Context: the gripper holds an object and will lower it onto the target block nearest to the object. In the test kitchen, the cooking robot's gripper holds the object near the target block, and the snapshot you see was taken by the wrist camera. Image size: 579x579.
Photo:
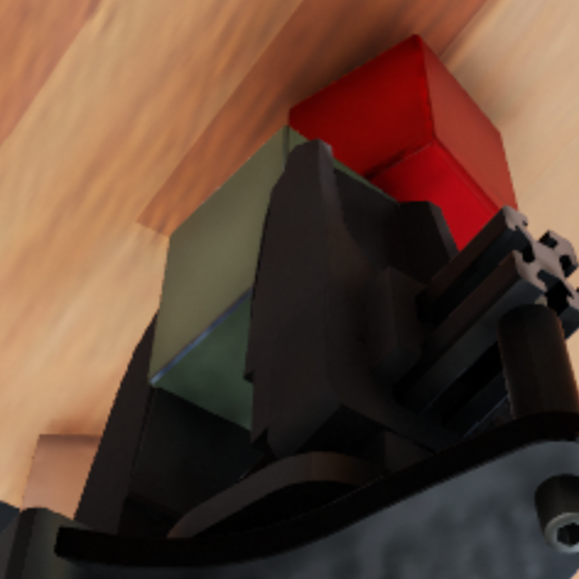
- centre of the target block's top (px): x=406, y=237
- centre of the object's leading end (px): x=296, y=225
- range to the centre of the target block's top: 19.7 cm
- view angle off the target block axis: 45°
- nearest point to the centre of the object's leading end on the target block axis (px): x=408, y=255
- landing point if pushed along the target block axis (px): x=296, y=207
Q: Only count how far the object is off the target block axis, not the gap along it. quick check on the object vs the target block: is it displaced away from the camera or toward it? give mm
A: toward the camera, 7.2 mm
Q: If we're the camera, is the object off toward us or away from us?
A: toward us
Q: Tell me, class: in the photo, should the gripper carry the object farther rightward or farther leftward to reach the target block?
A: It should carry it farther rightward.
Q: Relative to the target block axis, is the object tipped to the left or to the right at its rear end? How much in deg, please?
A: 1° right
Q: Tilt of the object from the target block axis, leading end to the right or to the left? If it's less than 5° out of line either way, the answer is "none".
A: none
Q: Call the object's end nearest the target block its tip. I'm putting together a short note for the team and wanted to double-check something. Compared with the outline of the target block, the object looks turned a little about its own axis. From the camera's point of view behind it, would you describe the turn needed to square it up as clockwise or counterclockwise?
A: Clockwise
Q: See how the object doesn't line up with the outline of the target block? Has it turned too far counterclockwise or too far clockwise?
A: counterclockwise
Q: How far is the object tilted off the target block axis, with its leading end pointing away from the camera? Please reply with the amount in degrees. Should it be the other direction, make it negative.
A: 1
